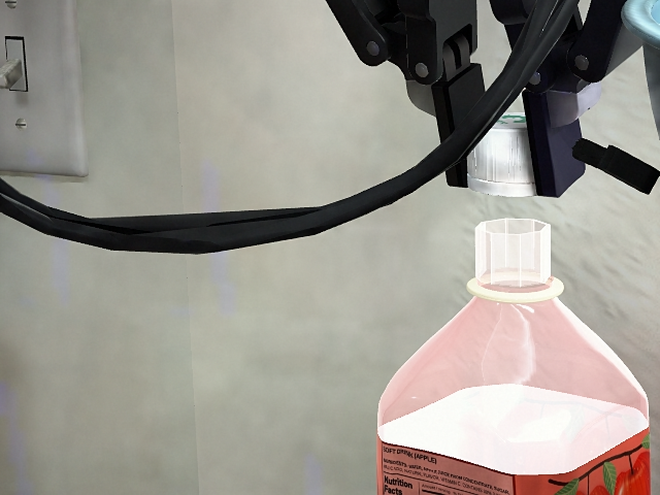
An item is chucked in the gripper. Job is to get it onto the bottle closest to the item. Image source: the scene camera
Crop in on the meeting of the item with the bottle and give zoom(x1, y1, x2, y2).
zoom(390, 80, 590, 280)
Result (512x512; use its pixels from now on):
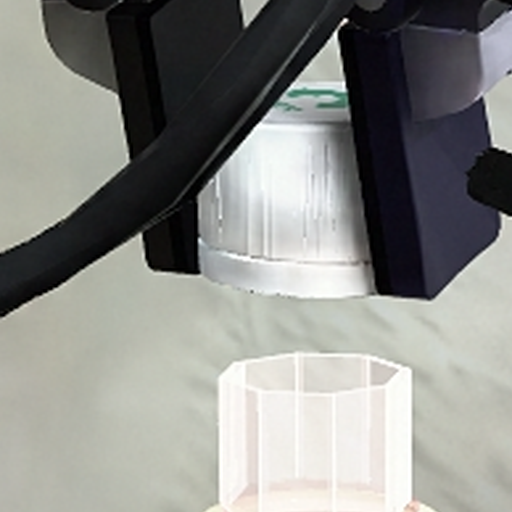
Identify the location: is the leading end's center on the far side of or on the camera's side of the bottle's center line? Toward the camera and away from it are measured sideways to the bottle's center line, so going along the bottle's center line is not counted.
far side
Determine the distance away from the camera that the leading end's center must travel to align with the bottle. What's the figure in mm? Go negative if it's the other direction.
-3.9
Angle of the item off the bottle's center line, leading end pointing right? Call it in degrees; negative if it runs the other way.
1
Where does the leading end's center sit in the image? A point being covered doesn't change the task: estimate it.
[320, 275]
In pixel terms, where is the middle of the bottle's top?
[314, 373]
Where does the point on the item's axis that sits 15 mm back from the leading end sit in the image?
[318, 162]
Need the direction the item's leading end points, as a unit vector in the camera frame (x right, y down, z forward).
[0.04, 0.97, 0.24]
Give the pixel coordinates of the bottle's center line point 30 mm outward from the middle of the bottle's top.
[312, 147]
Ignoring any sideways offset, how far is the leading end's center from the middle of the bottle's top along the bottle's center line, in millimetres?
12.3 mm
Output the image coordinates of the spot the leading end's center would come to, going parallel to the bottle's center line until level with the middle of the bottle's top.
[321, 366]
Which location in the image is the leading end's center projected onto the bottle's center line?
[313, 281]
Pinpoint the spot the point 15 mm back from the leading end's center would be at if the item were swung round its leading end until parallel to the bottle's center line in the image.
[319, 162]
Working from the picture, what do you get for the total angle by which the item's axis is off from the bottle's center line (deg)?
1
